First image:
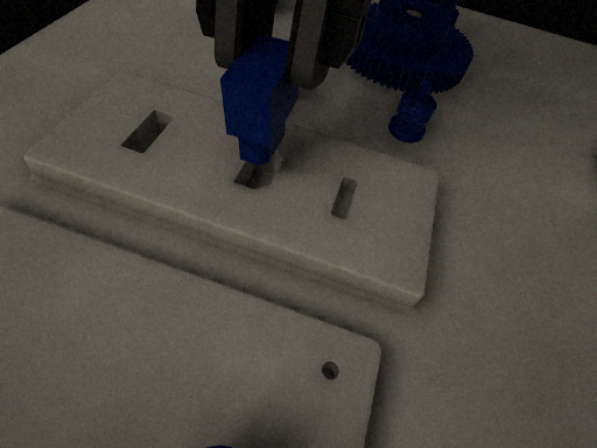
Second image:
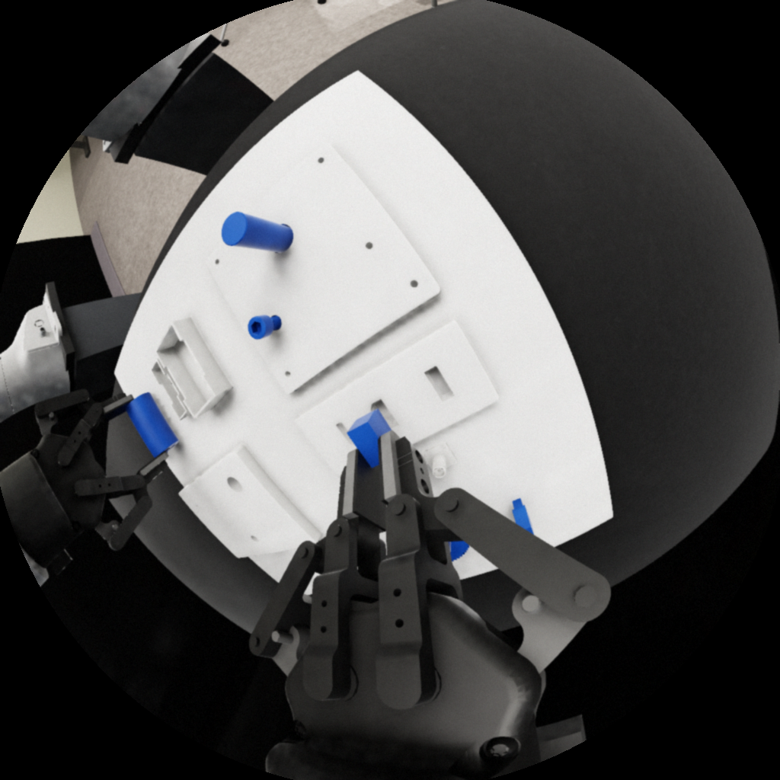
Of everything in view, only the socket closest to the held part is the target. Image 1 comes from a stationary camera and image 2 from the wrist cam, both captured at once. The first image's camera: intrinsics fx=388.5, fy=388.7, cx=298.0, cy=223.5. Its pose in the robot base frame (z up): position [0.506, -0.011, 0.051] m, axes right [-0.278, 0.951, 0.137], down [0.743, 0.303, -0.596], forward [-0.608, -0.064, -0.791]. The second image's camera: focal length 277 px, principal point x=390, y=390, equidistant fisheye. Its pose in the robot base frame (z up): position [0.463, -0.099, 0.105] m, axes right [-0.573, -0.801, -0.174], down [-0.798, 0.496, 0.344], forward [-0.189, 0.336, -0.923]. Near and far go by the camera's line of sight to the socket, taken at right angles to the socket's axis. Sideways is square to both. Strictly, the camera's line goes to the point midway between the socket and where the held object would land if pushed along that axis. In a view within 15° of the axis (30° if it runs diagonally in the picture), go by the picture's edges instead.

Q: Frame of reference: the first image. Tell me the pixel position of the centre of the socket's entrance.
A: x=260, y=166
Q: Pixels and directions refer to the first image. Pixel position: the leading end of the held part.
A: x=264, y=143
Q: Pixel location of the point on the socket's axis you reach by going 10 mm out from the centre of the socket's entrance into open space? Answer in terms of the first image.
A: x=262, y=141
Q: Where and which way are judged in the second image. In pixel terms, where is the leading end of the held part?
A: x=379, y=424
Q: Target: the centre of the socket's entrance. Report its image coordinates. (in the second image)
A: x=382, y=416
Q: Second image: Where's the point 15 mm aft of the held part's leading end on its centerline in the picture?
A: x=374, y=435
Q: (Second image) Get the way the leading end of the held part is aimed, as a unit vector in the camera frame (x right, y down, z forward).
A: [0.15, -0.27, 0.95]
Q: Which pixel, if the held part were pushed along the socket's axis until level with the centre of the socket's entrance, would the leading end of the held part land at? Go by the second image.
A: x=383, y=417
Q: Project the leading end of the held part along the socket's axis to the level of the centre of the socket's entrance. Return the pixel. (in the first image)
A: x=262, y=165
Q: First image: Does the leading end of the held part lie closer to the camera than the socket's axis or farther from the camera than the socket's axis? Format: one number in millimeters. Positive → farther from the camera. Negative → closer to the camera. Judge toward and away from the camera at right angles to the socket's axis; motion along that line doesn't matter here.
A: 0.5
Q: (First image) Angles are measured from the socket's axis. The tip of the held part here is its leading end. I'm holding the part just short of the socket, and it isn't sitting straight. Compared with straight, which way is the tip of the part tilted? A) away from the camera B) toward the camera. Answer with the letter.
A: A
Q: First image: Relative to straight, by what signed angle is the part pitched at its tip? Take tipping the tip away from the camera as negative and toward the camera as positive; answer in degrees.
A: -2°
